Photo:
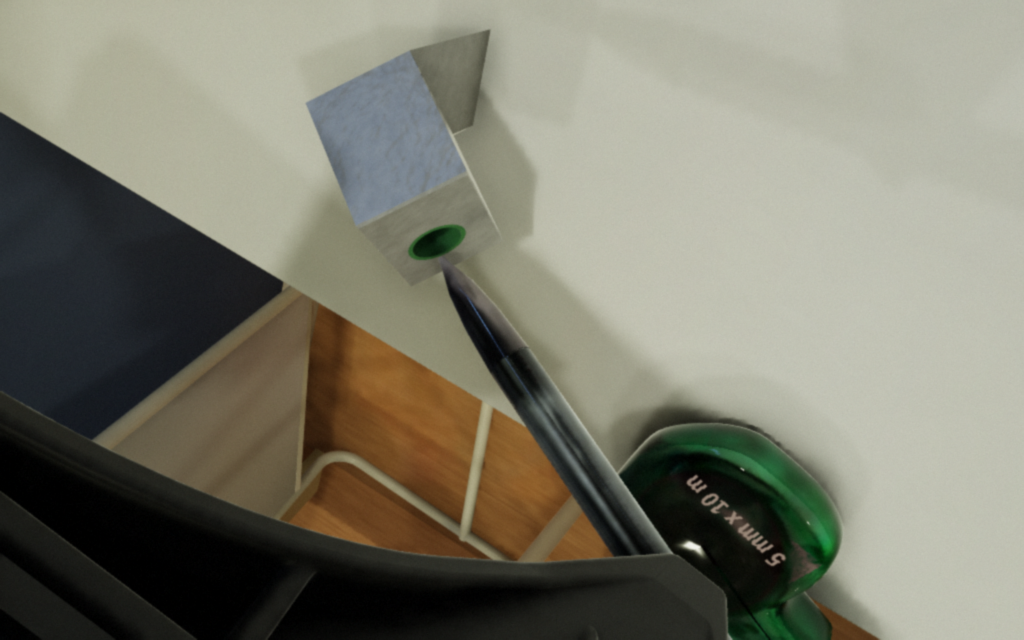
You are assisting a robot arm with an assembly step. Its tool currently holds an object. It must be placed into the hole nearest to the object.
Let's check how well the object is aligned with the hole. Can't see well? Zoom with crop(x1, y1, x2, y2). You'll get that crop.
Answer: crop(320, 170, 560, 410)
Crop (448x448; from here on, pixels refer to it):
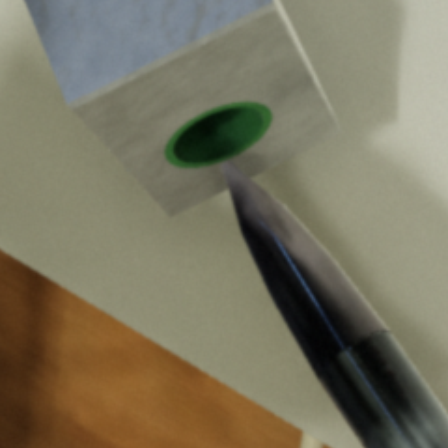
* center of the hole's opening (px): (218, 135)
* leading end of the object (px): (226, 164)
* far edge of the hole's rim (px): (227, 155)
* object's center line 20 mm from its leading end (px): (323, 307)
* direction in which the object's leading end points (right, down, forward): [-0.54, -0.77, 0.34]
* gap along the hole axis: 5 mm
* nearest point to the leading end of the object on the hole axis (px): (236, 176)
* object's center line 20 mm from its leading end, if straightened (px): (296, 323)
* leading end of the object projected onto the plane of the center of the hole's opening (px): (207, 123)
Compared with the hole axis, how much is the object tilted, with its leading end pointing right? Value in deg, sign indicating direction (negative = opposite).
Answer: -9.4
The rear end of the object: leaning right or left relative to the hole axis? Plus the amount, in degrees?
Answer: 9.4° right
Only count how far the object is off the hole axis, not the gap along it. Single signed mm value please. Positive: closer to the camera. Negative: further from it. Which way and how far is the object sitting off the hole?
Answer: 4
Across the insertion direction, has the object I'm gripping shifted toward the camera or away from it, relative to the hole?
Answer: It has shifted toward the camera.
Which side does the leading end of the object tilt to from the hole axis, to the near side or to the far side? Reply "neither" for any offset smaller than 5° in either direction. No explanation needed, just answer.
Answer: neither
